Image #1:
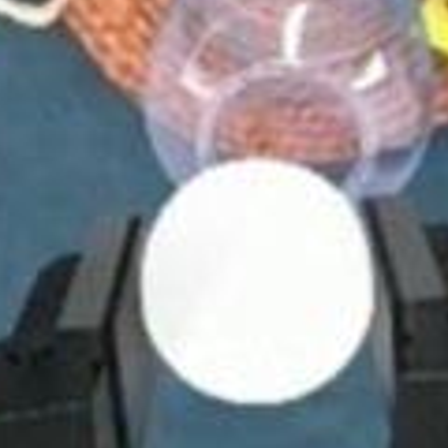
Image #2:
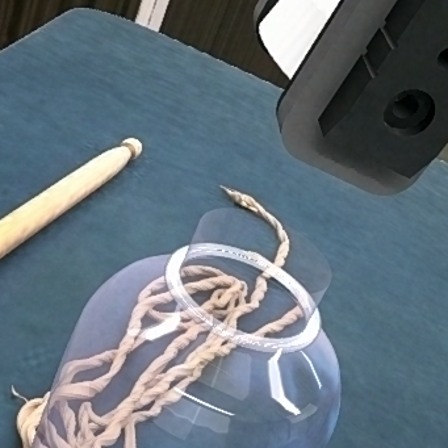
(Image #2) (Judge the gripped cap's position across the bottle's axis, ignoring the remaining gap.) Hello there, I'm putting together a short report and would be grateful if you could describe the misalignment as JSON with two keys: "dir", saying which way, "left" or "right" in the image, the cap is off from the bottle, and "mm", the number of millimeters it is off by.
{"dir": "left", "mm": 1.4}
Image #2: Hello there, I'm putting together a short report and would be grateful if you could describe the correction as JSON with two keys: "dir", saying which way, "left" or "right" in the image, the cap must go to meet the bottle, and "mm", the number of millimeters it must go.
{"dir": "right", "mm": 1.4}
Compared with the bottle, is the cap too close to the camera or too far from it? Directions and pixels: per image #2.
Too far
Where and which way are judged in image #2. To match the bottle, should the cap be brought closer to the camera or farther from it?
Closer
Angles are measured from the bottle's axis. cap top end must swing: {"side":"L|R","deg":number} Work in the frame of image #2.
{"side":"L","deg":16}
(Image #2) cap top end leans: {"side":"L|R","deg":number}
{"side":"R","deg":16}
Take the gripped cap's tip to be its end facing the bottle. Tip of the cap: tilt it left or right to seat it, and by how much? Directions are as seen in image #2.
Right by 16°
